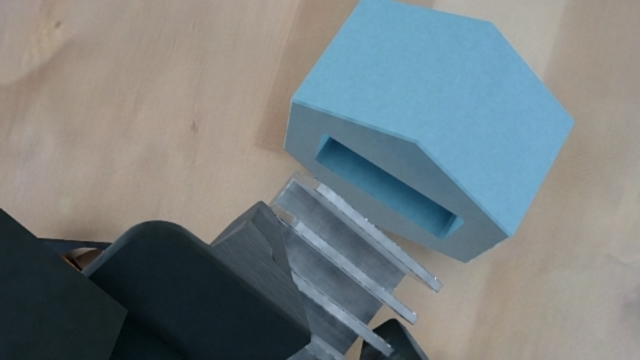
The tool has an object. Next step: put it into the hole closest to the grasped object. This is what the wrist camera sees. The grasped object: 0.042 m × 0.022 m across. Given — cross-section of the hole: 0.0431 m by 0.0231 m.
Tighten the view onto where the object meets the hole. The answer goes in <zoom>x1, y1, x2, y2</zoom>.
<zoom>190, 10, 540, 360</zoom>
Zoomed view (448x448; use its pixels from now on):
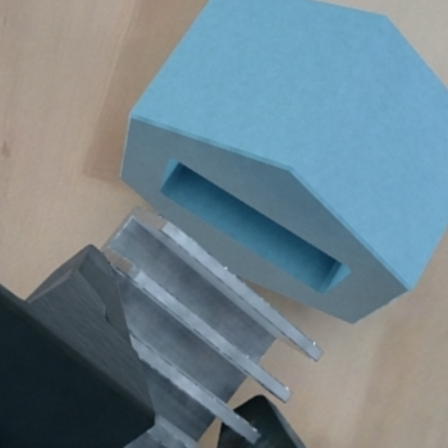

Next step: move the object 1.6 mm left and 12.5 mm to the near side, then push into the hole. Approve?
Not yet. That move goes the wrong way. Tilt the object's back end 6° right and 11° to the near side, pivoting on its leading end. Twist it 26° counterclockwise, as seen from its back end. Shift the object 1.6 mm left and 12.5 mm to the far side. Then slide it straight in.
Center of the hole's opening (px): (250, 228)
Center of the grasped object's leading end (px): (229, 277)
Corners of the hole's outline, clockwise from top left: (169, 156), (353, 270), (322, 295), (159, 192)
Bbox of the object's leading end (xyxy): [133, 203, 327, 354]
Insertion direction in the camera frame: [0.53, -0.80, 0.30]
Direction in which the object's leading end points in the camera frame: [0.62, -0.78, 0.10]

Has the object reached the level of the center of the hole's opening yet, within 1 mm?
No
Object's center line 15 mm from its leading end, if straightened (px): (189, 342)
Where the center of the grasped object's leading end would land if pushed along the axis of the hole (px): (268, 215)
